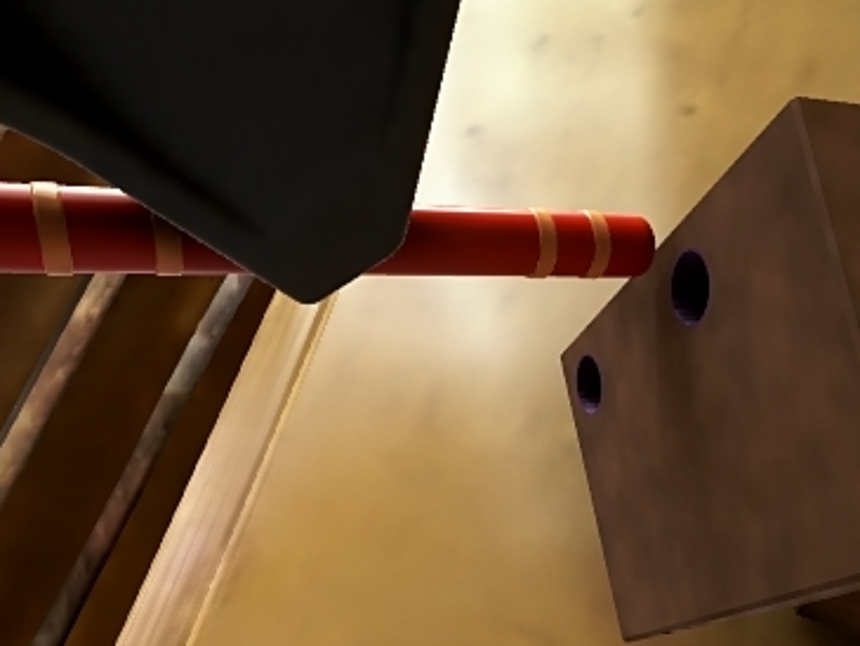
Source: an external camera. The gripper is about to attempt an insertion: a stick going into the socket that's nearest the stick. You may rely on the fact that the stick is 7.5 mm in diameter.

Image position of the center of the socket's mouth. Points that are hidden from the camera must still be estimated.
(689, 288)

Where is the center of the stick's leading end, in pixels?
(644, 247)

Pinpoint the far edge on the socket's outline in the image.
(671, 287)

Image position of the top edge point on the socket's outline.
(690, 250)

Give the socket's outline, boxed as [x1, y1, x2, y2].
[671, 250, 709, 325]

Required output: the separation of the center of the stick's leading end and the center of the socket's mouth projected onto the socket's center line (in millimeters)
2.0 mm

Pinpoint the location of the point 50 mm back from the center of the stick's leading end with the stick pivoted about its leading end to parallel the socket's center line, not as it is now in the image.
(184, 237)

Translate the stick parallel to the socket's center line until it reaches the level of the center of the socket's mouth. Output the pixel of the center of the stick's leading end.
(658, 247)

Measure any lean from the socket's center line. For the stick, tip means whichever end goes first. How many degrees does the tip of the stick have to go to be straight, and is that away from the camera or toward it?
3°, toward the camera

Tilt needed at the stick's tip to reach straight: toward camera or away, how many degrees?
Toward, 3°

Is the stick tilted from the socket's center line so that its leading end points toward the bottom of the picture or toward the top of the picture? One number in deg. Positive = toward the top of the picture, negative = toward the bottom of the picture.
0

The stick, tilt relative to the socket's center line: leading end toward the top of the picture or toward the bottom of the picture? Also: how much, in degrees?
0 degrees

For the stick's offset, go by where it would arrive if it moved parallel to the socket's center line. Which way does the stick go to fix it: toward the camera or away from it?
Toward the camera, 7.4 mm.

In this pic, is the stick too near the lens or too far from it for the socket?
Too far
